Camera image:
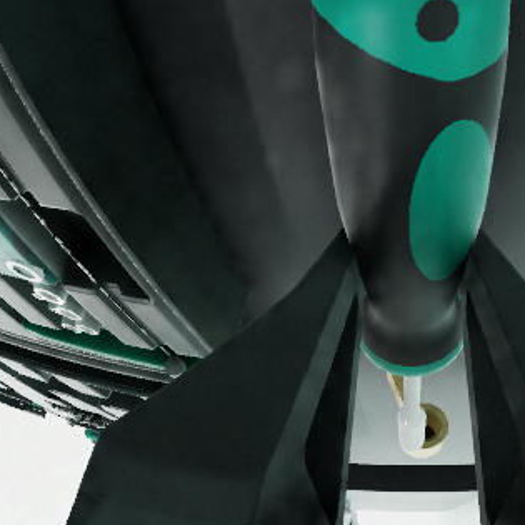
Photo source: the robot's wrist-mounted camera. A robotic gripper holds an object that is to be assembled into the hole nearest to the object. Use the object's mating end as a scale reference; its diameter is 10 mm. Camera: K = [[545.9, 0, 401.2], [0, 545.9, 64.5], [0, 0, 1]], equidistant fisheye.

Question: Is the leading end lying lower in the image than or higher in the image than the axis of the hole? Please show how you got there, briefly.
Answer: Leading end at [411, 440], hole at [423, 425]
Gap along the axis ≈ 3.7 mm
Pushed straight in, it lands at [411, 441]
Its miss has a component of 15.7 px down in the image
Scale that way ≈ 2.23 px/mm
Offset = 15.7 / 2.23 = 7.0 mm
Answer: Lower
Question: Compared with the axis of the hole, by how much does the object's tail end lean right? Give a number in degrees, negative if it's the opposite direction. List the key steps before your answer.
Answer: Leading end at [411, 440]
50 mm back along its center line: [412, 400]
If it were straight, that would be at [412, 417]
The difference has a component of 0.0 px right
At about 3.09 px/mm, that's 0.0 / 3.09 = 0.0 mm
Its tail end leans asin(0.0 / 50) = 0° that way
Answer: 0
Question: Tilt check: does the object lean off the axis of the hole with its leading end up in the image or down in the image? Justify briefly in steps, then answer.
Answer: Leading end at [411, 440]
50 mm back along its center line: [412, 400]
If it were straight, that would be at [412, 417]
The difference has a component of 17.4 px up in the image
At about 2.83 px/mm, that's 17.4 / 2.83 = 6.1 mm
Its tail end leans asin(6.1 / 50) = 7° that way, so its leading end points down in the image
Answer: Down
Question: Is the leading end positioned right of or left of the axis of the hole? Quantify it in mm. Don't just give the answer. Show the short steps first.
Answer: Leading end at [411, 440], hole at [423, 425]
Gap along the axis ≈ 3.7 mm
Pushed straight in, it lands at [411, 441]
Its miss has a component of 11.9 px left
Scale that way ≈ 2.44 px/mm
Offset = 11.9 / 2.44 = 4.9 mm
Answer: Left, 4.9 mm
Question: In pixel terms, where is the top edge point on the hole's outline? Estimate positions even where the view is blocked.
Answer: [423, 411]
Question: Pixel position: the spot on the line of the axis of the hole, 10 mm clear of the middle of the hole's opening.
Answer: [423, 421]
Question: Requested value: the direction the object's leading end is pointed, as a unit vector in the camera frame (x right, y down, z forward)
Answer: [0.01, 0.82, 0.57]
